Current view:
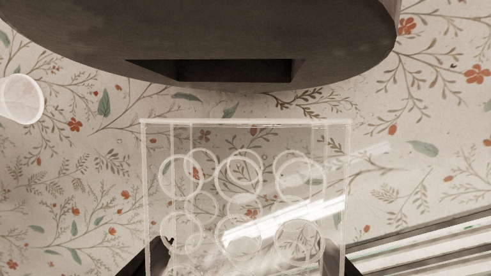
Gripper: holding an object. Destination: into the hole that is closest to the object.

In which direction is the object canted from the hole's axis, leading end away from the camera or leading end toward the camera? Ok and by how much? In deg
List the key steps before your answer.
If it were straight, the object would be seen about 92° from end-on
It's seen about 88° from end-on
Its back end leans 92 - 88 = 4° toward the camera, so its leading end points away from the camera
So: 4° away
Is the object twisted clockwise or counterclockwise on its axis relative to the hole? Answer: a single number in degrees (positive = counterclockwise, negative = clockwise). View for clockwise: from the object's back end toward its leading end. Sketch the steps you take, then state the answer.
Across its leading end, its midline runs from (170, 120) to (328, 120)
Matched to the hole, that would run from (171, 120) to (328, 120)
So it's rolled about 1° clockwise
So: -1
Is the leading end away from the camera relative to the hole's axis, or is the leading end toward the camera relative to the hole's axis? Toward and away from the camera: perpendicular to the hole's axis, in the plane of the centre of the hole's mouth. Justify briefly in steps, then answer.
Leading end at (245, 120), hole at (223, 73)
Gap along the axis ≈ 24.7 mm
Pushed straight in, it lands at (247, 66)
Its miss has a component of 8.2 px toward the camera
Scale that way ≈ 0.53 px/mm
Offset = 8.2 / 0.53 = 15.5 mm
So: Toward
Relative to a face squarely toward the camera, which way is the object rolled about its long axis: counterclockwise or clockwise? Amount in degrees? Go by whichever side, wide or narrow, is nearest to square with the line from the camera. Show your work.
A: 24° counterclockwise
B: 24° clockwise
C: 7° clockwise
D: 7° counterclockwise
Across its leading end, its midline runs from (170, 120) to (328, 120)
Square to the camera, that would run from (166, 120) to (324, 121)
So it's rolled about 7° counterclockwise
So: D
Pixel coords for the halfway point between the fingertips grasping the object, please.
(242, 243)
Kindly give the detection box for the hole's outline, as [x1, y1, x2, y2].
[123, 58, 306, 82]
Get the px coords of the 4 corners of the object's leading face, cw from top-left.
(137, 118), (354, 118), (313, 122), (190, 121)
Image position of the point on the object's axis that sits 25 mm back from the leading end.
(244, 172)
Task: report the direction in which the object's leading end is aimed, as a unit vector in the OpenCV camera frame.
[0.01, -1.00, -0.06]
